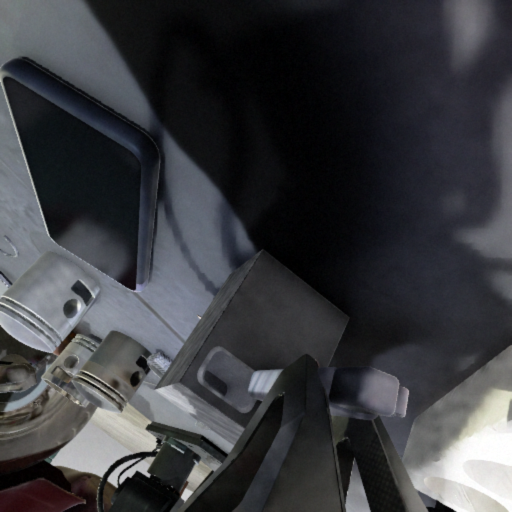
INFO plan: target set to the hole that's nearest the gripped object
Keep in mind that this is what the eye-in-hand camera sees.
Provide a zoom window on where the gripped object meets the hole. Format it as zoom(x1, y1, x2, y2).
zoom(130, 212, 430, 512)
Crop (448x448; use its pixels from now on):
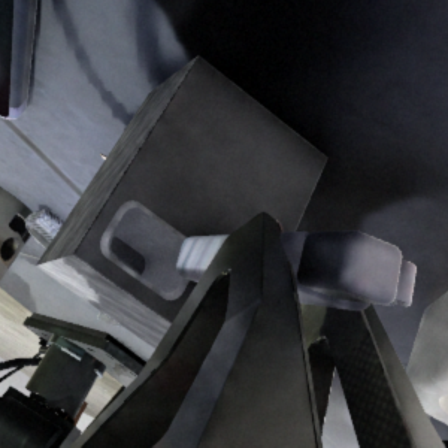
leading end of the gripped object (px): (208, 264)
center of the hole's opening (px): (151, 249)
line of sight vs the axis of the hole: 23°
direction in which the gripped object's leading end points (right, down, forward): [-0.37, 0.25, 0.89]
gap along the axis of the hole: 3.6 mm
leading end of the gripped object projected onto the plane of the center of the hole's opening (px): (202, 265)
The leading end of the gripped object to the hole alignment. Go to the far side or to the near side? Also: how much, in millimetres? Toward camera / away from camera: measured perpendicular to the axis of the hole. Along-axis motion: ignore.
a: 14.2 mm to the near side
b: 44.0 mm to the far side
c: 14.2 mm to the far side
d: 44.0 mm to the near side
a
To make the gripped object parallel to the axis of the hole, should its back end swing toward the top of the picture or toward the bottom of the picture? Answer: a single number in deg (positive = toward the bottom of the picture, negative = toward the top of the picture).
-4
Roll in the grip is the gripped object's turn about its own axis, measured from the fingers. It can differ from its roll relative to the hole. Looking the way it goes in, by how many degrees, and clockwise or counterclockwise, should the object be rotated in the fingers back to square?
It should be rotated 14° clockwise back to square.
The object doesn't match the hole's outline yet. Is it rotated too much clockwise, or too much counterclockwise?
It's rotated too much counterclockwise.
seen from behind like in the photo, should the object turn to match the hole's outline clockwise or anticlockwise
clockwise
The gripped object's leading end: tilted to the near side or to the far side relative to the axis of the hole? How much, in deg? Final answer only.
4° to the far side
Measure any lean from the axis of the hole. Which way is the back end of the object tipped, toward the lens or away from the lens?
Toward the lens
